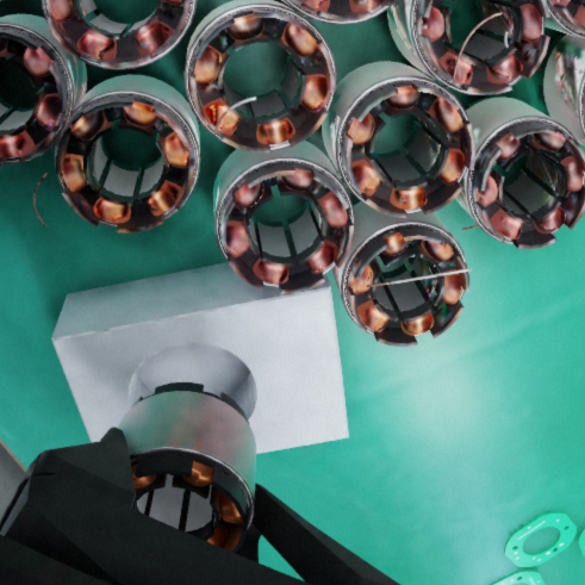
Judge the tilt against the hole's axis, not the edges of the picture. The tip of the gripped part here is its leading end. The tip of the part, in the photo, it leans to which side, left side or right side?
right

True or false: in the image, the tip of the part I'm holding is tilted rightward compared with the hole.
True

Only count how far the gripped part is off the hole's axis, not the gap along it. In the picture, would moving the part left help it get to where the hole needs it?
No

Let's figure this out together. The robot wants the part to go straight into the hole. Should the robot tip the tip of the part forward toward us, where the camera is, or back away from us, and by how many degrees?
Forward toward us, 2 degrees.

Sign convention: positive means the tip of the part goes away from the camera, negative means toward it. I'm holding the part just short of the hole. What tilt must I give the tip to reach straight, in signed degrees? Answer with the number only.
-2

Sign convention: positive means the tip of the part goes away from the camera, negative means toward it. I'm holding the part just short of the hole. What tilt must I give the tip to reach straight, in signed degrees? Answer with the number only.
-2

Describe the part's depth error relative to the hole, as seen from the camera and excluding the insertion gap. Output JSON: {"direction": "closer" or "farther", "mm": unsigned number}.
{"direction": "closer", "mm": 6.4}
